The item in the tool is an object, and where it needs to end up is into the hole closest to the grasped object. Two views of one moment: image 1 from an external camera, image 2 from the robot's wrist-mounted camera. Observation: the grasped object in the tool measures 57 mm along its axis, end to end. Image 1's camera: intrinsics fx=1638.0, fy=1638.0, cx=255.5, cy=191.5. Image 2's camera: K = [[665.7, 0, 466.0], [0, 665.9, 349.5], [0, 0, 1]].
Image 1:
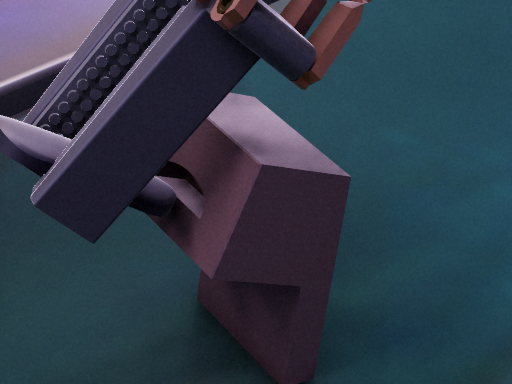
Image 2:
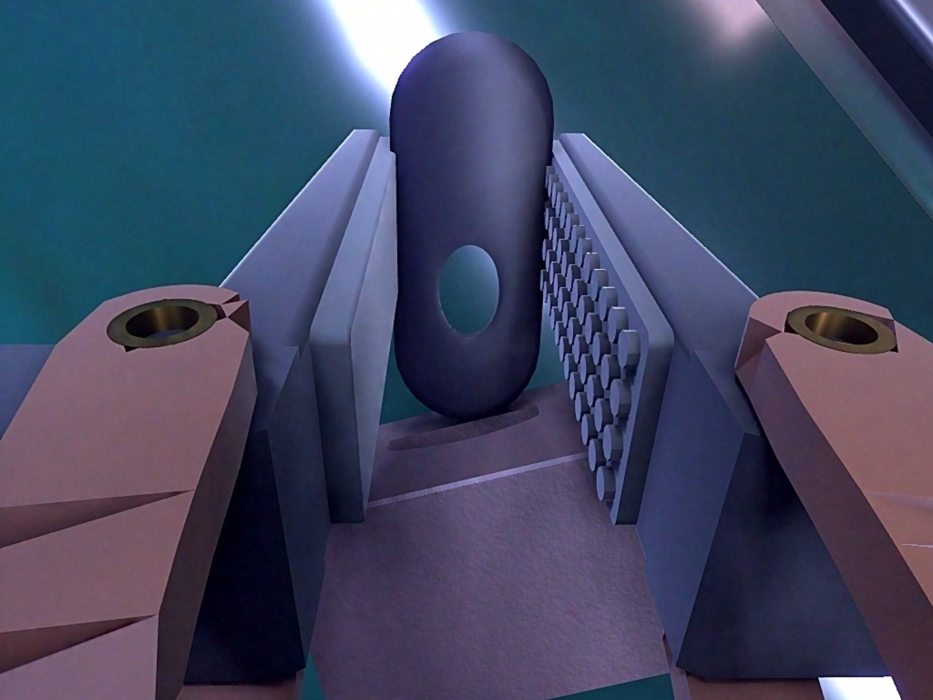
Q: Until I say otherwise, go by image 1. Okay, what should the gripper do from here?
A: Swing the object's tail end 13 degrees down in the image and 10 degrees closer to the camera, pivoting on its leading end. Move the object 4.4 mm up in the image and 2.9 mm closer to the camera. Then push it straight in.
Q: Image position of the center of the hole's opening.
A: (182,183)
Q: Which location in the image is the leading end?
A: (171,198)
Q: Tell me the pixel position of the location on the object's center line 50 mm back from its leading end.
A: (13,136)
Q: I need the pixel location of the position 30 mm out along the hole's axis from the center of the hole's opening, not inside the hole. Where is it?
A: (94,173)
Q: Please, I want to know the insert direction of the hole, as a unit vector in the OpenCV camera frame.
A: [0.75, 0.09, 0.66]
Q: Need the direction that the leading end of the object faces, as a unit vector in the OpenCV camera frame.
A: [0.80, 0.33, 0.50]
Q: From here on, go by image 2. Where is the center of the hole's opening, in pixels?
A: (463,431)
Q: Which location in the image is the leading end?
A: (466,414)
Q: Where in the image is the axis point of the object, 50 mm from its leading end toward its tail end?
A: (471,87)
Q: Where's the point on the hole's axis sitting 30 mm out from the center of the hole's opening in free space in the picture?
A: (414,243)
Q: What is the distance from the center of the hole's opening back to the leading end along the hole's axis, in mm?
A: 1.1 mm
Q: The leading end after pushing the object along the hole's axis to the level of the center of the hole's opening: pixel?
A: (467,420)
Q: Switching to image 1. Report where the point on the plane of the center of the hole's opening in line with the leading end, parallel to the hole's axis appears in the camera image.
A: (174,199)
